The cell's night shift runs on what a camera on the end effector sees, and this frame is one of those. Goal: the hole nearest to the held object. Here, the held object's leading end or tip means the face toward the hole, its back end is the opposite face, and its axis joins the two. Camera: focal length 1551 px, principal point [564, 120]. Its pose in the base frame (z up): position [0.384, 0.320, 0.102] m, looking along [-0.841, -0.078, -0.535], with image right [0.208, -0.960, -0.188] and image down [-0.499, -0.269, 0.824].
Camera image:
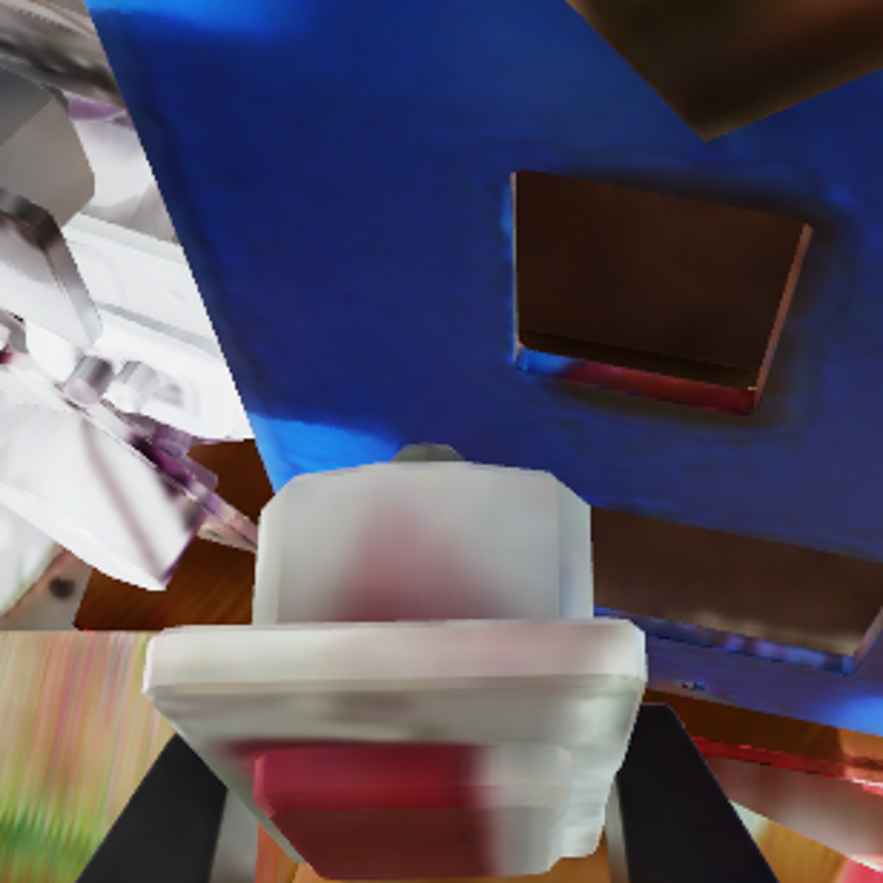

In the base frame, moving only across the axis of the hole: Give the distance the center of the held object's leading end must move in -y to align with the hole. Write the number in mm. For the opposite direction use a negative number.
12.0
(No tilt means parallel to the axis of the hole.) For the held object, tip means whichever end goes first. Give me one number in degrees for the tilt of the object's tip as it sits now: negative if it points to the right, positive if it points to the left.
+12.7°
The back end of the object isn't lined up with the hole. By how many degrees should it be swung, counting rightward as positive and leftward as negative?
-12.7°
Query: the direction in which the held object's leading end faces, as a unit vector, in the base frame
[-0.04, 0.22, -0.98]
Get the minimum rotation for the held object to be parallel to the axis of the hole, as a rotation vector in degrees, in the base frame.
[-13, -2, 0]
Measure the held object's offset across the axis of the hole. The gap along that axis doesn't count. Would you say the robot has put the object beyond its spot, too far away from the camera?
No
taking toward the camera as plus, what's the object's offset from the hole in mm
+1.6 mm
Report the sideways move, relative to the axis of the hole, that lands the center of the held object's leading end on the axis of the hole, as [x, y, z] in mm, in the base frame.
[-0.2, -12.0, 0.0]
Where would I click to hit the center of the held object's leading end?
[432, 490]
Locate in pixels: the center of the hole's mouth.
[645, 304]
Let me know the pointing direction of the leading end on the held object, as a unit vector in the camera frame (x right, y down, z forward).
[-0.03, -0.84, 0.54]
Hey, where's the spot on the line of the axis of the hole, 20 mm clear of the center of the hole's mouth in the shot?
[597, 570]
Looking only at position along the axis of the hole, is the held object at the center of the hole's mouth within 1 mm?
no
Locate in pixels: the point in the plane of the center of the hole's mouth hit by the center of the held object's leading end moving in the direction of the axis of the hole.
[489, 260]
